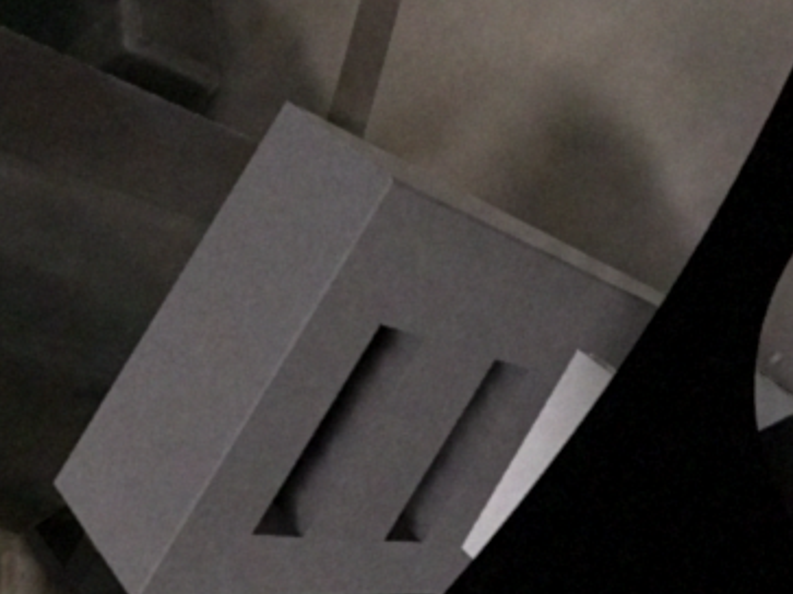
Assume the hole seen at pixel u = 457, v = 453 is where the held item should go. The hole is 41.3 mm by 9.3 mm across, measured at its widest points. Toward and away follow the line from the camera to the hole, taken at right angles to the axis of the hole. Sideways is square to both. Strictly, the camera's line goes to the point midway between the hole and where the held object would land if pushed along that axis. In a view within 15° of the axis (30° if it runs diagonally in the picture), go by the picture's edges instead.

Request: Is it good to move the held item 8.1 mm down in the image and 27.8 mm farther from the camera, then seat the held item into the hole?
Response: No. Twist the held item 2° clockwise, as seen from its tail end. Then make that move, and slide it straight in.
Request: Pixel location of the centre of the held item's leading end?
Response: (528, 450)
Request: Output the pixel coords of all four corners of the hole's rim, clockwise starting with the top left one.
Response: (495, 358), (529, 369), (422, 543), (383, 541)
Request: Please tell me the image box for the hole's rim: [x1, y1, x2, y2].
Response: [383, 358, 529, 543]
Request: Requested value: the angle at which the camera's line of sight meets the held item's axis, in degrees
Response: 53°
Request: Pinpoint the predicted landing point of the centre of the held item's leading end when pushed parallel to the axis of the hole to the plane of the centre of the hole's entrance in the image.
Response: (410, 347)
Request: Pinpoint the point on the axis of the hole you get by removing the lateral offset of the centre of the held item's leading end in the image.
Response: (565, 552)
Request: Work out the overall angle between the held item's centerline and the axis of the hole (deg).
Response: 1°
